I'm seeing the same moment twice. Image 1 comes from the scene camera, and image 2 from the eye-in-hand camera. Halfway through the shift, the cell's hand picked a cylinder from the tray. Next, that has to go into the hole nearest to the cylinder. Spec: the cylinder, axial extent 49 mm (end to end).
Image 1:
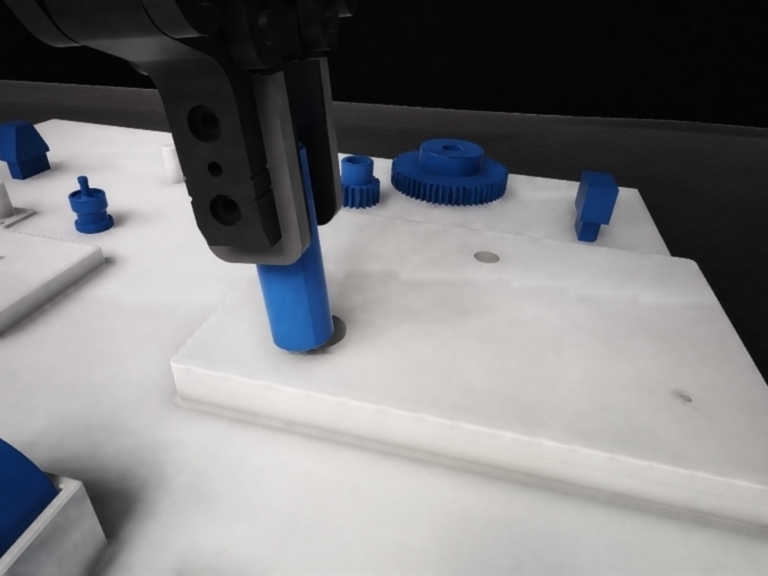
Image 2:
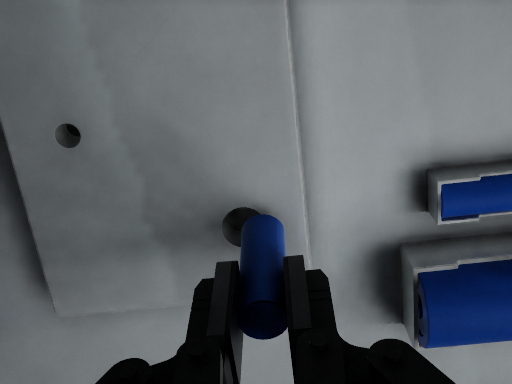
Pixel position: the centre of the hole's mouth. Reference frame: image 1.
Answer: (316, 329)
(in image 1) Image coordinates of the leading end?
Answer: (303, 334)
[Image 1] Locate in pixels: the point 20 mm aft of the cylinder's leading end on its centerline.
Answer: (290, 267)
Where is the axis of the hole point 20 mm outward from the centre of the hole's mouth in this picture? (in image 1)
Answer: (314, 267)
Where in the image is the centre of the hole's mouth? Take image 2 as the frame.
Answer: (243, 227)
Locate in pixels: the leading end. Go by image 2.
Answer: (262, 231)
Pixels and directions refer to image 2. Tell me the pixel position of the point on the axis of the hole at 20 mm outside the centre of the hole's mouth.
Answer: (242, 252)
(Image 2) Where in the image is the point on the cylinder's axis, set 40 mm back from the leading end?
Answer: (263, 301)
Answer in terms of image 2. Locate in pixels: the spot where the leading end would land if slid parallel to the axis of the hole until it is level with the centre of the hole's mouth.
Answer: (262, 227)
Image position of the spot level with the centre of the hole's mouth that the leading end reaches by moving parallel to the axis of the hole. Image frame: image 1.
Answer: (304, 344)
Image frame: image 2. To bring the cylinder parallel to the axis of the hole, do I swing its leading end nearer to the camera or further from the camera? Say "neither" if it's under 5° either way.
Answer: further
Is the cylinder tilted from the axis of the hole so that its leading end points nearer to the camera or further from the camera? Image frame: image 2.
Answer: nearer
